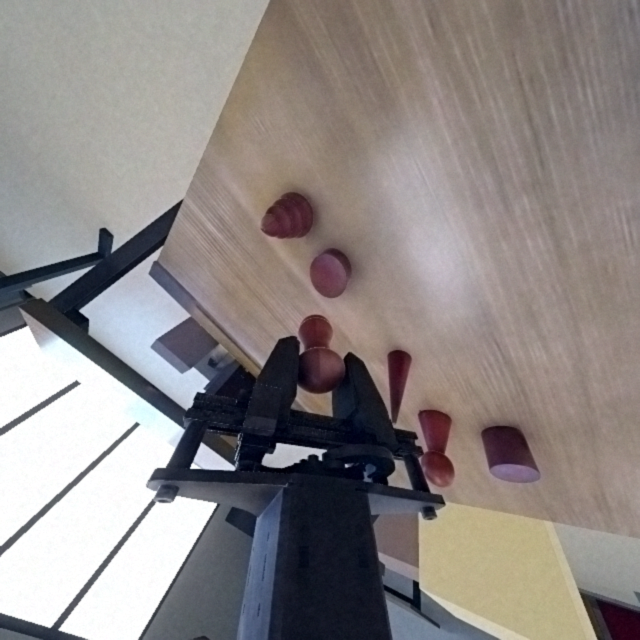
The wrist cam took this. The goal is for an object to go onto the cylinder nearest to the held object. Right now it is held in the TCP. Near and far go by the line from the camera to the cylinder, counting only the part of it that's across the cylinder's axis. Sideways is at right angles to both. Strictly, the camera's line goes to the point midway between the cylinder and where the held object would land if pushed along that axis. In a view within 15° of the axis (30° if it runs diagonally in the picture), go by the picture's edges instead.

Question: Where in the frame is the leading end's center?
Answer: [315, 327]
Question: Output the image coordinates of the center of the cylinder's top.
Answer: [327, 277]
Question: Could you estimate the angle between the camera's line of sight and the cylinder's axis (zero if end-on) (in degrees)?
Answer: 31°
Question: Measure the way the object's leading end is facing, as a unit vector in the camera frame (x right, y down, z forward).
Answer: [-0.07, -0.48, 0.88]
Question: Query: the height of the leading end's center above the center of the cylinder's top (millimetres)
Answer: 45 mm
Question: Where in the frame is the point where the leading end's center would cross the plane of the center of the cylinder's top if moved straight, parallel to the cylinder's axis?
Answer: [333, 298]
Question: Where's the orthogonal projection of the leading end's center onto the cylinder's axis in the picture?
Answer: [306, 304]
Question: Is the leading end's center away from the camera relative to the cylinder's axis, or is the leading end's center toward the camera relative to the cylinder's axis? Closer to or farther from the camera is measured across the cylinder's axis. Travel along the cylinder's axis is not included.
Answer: away
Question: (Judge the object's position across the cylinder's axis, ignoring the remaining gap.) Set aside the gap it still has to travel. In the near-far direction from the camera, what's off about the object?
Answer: It's too far from the camera.
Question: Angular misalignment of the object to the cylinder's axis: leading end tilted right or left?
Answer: left
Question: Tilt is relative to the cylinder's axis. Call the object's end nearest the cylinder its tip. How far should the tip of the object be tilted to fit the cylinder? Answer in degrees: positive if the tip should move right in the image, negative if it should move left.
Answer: +17°
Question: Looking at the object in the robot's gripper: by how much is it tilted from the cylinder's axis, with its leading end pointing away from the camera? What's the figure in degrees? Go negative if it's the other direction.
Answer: 20
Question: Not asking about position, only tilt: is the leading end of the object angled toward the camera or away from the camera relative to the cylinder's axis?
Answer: away
